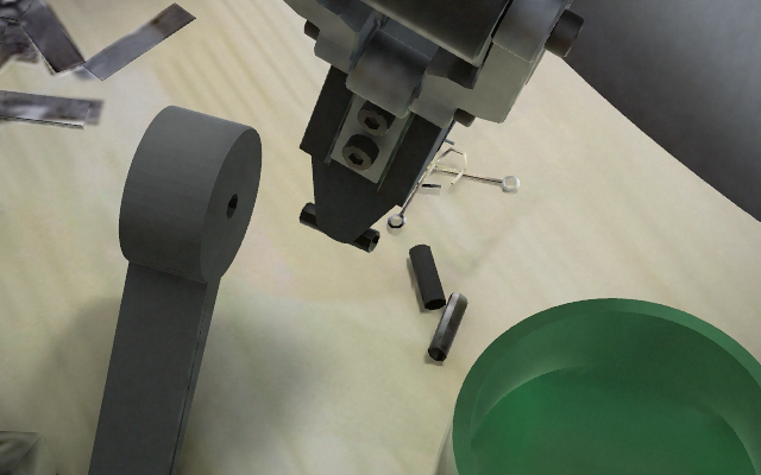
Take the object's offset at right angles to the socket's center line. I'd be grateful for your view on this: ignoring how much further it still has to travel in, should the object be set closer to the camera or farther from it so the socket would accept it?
farther
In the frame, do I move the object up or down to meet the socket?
down
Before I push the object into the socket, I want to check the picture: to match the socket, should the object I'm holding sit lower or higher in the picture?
lower
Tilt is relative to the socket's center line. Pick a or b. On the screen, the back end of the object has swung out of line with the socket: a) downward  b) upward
a
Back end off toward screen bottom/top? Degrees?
Toward screen bottom, 7.2°
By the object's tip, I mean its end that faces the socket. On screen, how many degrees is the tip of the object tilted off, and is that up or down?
7.2°, up
